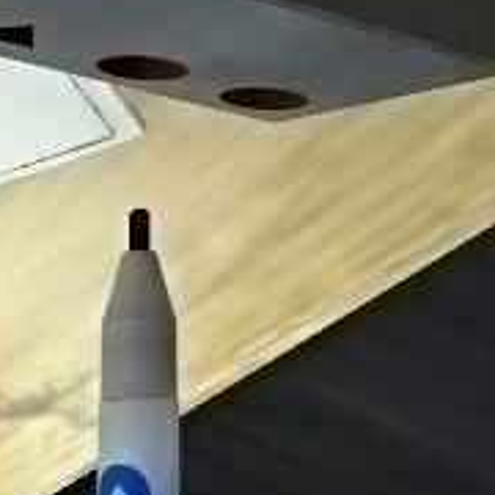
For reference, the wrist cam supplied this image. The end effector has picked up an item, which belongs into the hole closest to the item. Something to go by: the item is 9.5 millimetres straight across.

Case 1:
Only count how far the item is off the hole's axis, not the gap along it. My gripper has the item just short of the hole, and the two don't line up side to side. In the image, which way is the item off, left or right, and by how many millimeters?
Right, 1.9 mm

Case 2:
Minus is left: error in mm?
1.9 mm

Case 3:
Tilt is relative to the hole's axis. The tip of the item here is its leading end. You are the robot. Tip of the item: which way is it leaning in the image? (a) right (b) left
b

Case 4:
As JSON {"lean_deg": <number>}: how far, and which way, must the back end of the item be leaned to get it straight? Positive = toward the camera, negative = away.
{"lean_deg": -4}

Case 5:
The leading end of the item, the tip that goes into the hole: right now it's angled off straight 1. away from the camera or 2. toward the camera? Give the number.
1

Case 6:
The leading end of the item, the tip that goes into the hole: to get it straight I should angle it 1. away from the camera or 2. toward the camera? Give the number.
2

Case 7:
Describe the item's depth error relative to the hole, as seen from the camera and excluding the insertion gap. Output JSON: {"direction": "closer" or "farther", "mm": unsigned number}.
{"direction": "closer", "mm": 2.4}
